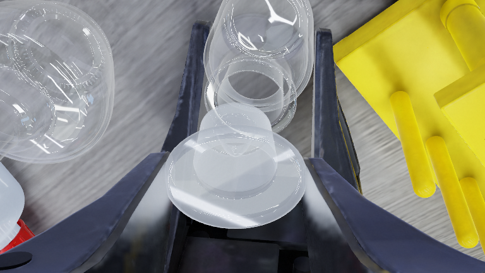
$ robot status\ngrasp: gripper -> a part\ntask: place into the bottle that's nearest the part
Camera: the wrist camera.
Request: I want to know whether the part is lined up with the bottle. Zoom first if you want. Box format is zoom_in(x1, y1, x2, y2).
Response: zoom_in(120, 0, 370, 250)
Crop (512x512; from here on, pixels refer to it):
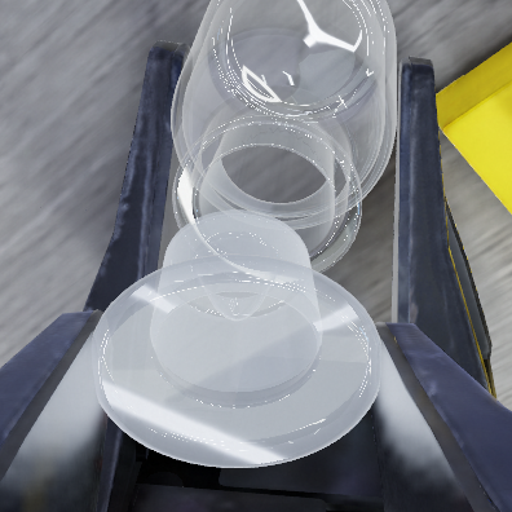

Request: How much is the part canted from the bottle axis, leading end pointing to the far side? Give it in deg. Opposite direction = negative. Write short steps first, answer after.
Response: If it were straight, the part would be seen about 34° from end-on
It's seen about 42° from end-on
Its rear end leans 42 - 34 = 8° to the far side, so its leading end points to the near side
Answer: -8

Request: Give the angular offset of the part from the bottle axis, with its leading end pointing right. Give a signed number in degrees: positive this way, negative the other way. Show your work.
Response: Leading end at (236, 266)
20 mm back along its center line: (236, 367)
If it were straight, that would be at (218, 350)
The difference has a component of 20.9 px right
At about 7.61 px/mm, that's 20.9 / 7.61 = 2.7 mm
Its rear end leans asin(2.7 / 20) = 8° that way, so its leading end points left
Answer: -8

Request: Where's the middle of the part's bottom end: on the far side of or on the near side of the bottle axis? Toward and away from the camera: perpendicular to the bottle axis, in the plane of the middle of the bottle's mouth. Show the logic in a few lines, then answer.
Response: Leading end at (236, 266), bottle at (265, 209)
Gap along the axis ≈ 29.6 mm
Pushed straight in, it lands at (258, 170)
Its miss has a component of 35.8 px to the near side
Scale that way ≈ 5.09 px/mm
Offset = 35.8 / 5.09 = 7.0 mm
Answer: Near side

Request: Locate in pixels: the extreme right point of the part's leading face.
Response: (309, 274)

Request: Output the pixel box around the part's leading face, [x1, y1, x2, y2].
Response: [163, 209, 310, 319]

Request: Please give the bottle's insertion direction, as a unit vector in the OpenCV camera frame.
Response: [0.11, -0.56, 0.82]

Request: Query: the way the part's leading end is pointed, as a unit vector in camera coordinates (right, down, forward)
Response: [-0.01, -0.68, 0.74]
